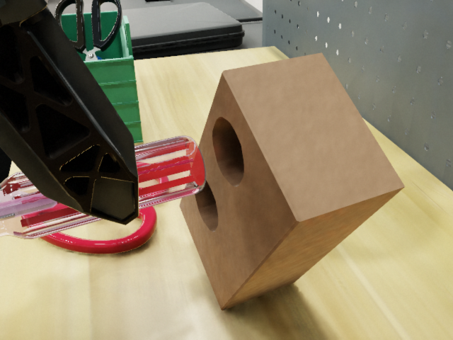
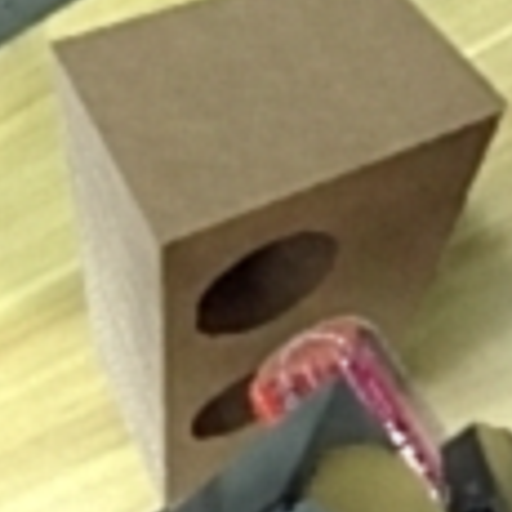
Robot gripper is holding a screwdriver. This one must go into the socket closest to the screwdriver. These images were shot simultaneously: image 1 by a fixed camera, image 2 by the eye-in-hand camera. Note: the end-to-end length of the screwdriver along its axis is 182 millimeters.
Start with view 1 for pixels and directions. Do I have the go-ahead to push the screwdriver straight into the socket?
Yes. It's lined up and straight, so guide it straight in.
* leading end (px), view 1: (197, 162)
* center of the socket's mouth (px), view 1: (227, 152)
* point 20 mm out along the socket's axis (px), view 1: (178, 164)
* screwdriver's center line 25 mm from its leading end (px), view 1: (131, 178)
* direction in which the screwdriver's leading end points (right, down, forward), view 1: [0.89, -0.24, 0.38]
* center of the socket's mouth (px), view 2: (268, 285)
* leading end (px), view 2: (306, 352)
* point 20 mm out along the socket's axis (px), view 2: (333, 390)
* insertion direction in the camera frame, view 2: [-0.46, -0.69, 0.55]
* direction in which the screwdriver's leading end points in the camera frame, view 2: [-0.47, -0.69, 0.56]
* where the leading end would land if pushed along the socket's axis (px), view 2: (268, 290)
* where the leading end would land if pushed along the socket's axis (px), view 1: (226, 154)
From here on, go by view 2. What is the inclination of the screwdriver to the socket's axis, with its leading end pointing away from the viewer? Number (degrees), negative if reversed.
0
